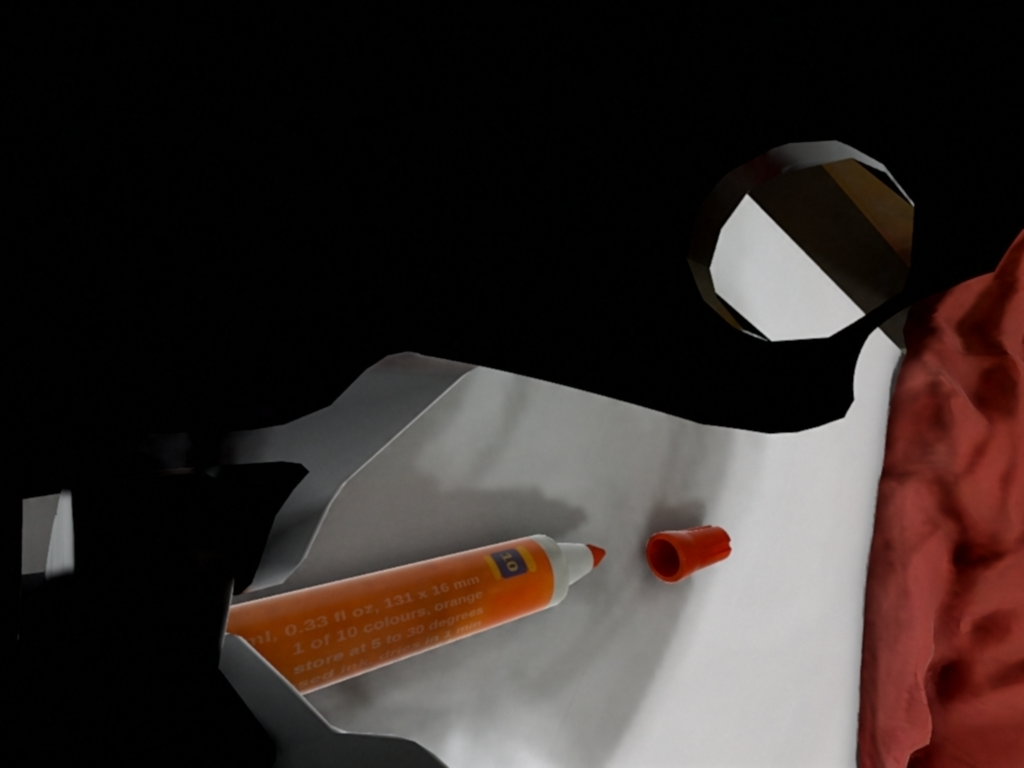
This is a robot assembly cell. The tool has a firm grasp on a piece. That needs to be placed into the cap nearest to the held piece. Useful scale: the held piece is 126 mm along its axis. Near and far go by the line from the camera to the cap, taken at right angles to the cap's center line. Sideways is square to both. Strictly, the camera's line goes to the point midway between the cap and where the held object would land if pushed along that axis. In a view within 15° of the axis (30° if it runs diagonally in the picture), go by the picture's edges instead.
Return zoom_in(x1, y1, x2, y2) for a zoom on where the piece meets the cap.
zoom_in(490, 410, 720, 640)
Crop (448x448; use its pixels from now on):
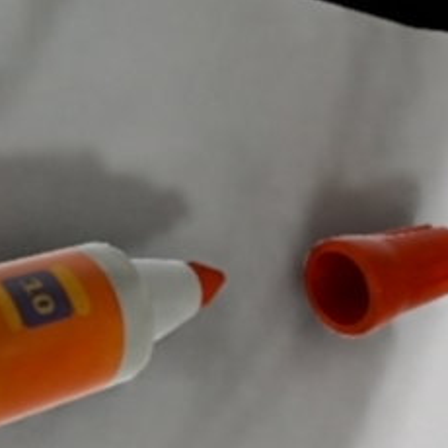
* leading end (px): [223, 276]
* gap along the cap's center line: 27.8 mm
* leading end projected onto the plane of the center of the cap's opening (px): [351, 242]
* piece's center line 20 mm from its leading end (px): [118, 307]
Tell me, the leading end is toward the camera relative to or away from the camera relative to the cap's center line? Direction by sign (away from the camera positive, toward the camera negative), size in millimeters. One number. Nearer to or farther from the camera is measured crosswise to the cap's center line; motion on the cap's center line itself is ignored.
-5.4
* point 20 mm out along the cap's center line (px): [250, 315]
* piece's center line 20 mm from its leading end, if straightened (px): [110, 306]
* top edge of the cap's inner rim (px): [326, 252]
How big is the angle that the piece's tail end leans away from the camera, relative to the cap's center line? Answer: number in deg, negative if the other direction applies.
-4
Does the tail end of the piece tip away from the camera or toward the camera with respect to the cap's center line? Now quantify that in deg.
4° toward
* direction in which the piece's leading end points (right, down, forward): [0.77, 0.02, 0.64]
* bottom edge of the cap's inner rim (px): [352, 325]
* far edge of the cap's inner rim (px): [313, 294]
